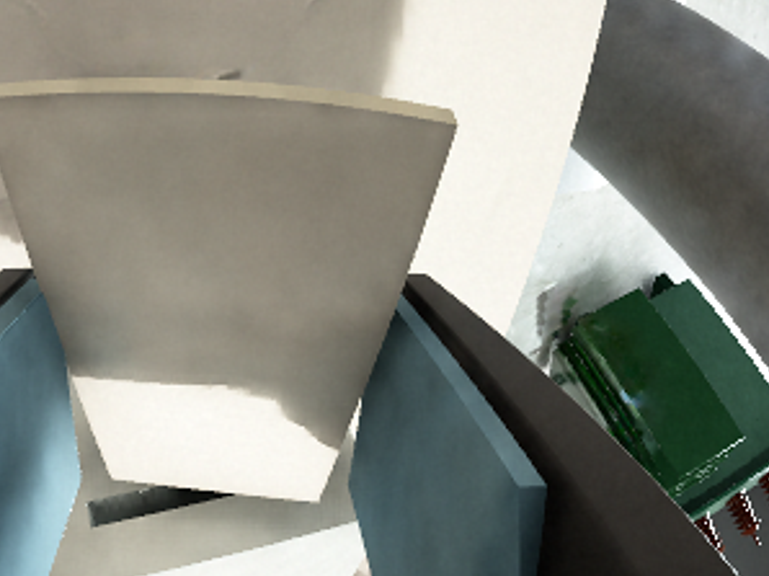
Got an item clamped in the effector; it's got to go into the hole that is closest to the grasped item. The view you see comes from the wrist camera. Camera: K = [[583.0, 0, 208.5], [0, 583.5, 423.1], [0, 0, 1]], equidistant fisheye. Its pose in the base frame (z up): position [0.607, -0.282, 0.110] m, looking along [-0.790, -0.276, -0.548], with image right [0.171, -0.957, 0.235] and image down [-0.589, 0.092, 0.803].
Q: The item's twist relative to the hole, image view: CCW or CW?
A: CW
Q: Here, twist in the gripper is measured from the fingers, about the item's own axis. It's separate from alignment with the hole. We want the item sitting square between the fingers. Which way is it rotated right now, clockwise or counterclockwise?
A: Right now it's rotated clockwise, by 5.7°.
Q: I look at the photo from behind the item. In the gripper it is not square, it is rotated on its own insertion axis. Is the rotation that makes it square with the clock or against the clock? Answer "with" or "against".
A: against
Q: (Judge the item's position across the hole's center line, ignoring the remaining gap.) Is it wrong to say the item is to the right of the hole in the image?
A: No
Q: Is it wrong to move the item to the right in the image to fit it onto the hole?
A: Yes
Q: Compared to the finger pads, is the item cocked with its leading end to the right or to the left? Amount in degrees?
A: 0.1° left
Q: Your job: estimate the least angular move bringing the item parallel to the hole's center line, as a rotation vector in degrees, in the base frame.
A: [-1, 5, -1]
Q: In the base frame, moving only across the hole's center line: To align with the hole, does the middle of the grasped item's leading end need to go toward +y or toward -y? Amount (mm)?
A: 3.3 mm +y
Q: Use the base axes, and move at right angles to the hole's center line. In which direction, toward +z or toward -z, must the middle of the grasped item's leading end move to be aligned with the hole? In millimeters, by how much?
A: 2.1 mm -z
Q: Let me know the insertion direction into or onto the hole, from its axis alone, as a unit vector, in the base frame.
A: [-0.98, -0.20, 0.00]
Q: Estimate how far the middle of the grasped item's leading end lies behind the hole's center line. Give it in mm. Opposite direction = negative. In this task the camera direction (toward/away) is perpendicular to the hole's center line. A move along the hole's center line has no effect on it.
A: -1.4
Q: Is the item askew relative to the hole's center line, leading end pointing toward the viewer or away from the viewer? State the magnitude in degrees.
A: 5.2° away
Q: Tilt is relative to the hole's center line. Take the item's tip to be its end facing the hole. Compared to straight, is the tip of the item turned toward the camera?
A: No
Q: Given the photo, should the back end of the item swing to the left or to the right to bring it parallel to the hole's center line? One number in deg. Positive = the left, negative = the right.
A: 0.1
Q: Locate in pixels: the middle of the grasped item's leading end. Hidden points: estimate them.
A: (214, 484)
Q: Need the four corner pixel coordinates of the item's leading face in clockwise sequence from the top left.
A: (114, 466), (318, 489), (317, 502), (111, 478)
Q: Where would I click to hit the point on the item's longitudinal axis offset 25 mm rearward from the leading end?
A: (213, 412)
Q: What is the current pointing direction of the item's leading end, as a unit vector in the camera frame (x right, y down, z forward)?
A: [0.01, 0.48, 0.88]
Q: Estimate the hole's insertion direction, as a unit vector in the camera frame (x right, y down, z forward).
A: [0.02, 0.56, 0.83]
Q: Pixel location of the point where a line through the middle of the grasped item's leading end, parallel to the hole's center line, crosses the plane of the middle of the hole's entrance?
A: (214, 496)
